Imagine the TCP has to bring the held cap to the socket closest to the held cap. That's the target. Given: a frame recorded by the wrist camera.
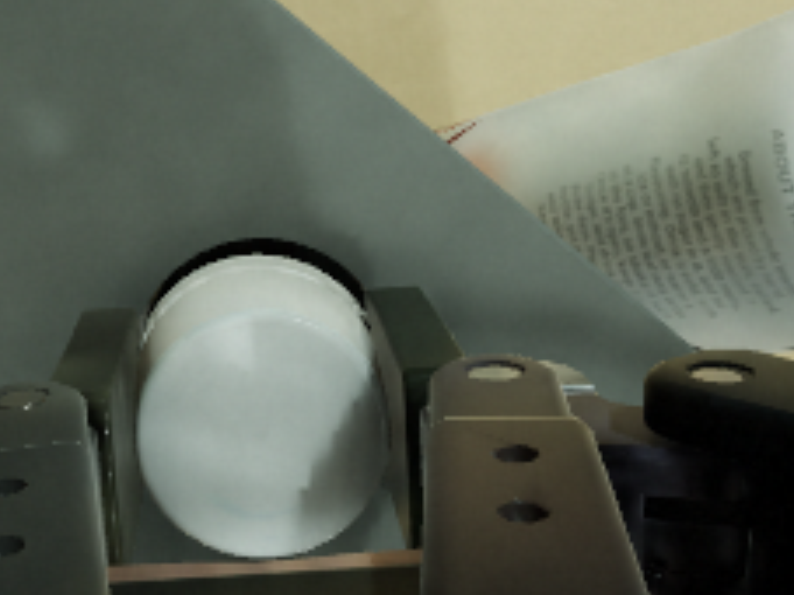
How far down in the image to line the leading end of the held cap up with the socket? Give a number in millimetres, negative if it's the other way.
0.1

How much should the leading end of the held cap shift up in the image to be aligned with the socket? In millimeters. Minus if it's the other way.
-0.1

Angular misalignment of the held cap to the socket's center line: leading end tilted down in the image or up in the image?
Up

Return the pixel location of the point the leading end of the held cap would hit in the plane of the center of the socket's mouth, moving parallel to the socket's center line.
[258, 369]

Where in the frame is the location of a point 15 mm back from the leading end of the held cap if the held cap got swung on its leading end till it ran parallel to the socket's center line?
[257, 395]

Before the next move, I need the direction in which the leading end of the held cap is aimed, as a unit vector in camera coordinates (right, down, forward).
[0.02, -0.12, 0.99]

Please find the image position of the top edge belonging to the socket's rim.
[261, 238]

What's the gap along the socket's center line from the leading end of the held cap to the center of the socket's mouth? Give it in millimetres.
Hard to tell from nearly end-on: about 0 to 17 mm. A side view would help.

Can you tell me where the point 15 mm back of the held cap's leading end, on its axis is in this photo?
[260, 413]

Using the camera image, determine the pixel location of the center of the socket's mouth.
[261, 370]

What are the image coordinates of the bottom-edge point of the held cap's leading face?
[257, 494]

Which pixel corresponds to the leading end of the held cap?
[257, 376]
